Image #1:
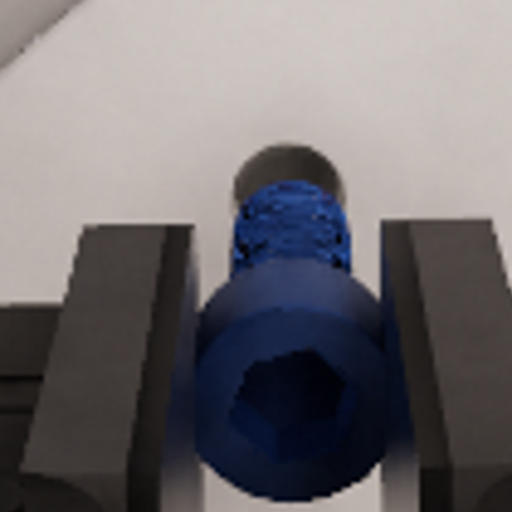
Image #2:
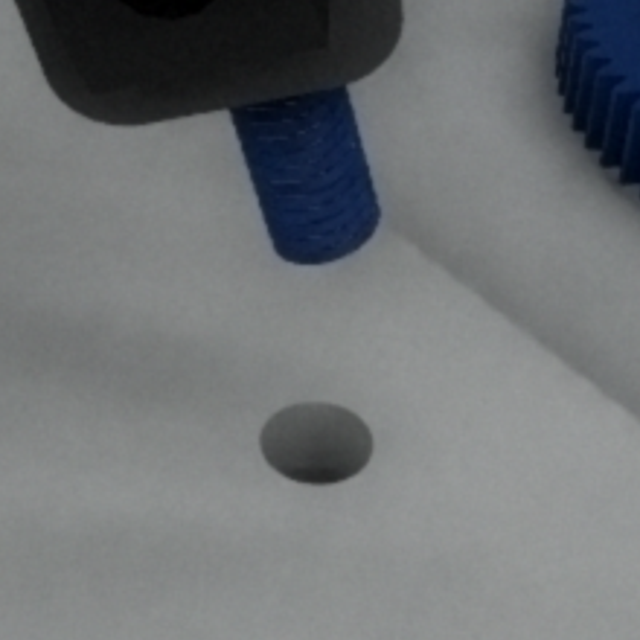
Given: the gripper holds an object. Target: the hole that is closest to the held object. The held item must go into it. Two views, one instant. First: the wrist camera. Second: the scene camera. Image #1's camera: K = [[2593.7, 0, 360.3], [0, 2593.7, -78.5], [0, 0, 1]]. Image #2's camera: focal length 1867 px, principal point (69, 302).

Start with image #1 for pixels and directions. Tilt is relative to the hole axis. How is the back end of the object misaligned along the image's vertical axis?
Tilted down
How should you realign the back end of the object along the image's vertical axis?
Tilt it up
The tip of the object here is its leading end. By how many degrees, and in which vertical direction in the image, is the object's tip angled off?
16° up
